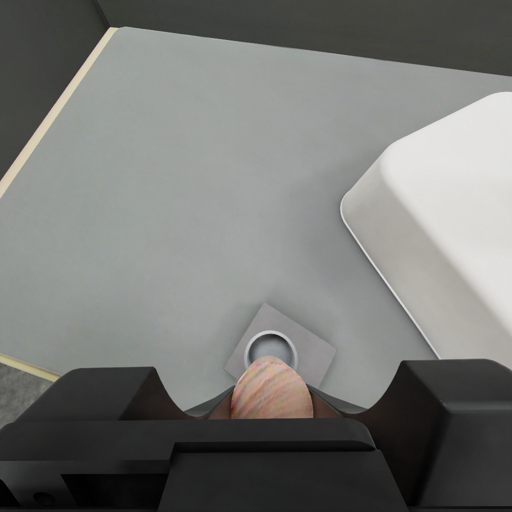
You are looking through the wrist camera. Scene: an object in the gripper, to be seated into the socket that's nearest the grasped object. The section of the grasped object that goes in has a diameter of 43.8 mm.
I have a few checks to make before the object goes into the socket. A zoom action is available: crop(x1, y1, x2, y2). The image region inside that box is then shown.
crop(190, 250, 370, 430)
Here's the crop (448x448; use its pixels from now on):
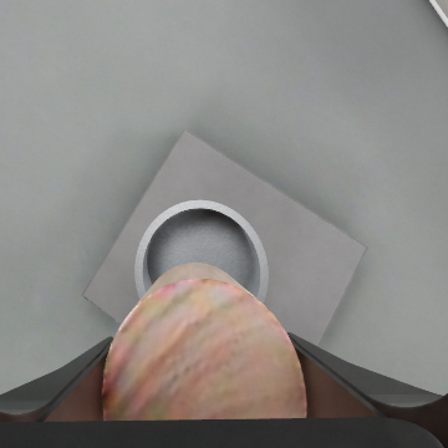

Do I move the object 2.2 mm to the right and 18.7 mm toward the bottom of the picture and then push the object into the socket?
Not yet. That move goes the wrong way. Swing the object's back end 6° toward the bottom of the picture, pivoting on its leading end. Shift the object 2.2 mm to the right and 18.7 mm toward the top of the picture. Then slide it straight in.

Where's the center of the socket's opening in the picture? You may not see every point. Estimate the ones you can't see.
[201, 270]

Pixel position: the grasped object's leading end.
[196, 326]

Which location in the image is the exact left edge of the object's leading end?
[138, 326]

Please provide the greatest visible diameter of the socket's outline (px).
130 px

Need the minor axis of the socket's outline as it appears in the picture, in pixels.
117 px

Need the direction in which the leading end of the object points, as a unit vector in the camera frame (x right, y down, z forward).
[0.04, 0.40, 0.92]

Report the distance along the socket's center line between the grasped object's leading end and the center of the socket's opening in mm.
Can't tell exactly from nearly end-on: probably 0 to 12 mm. A look from the side would help.

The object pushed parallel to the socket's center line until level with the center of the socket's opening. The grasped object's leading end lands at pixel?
[196, 324]

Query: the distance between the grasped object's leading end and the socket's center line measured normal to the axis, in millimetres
18.8 mm
